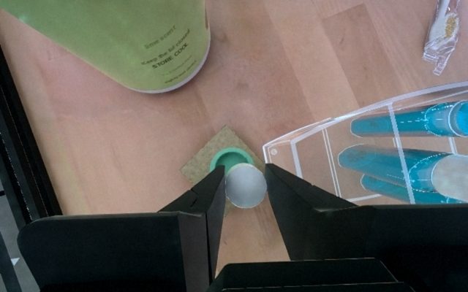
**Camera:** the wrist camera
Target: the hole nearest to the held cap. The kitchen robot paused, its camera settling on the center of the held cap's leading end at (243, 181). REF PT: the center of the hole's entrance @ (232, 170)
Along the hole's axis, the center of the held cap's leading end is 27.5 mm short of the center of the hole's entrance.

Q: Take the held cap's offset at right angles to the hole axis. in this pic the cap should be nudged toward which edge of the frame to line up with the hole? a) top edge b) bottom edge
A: a
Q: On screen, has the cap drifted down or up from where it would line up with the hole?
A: Down
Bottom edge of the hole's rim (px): (232, 188)
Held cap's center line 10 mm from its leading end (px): (244, 184)
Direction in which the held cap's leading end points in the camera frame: [-0.02, 0.05, 1.00]
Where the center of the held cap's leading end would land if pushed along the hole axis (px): (240, 176)
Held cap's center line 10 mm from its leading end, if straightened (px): (244, 184)
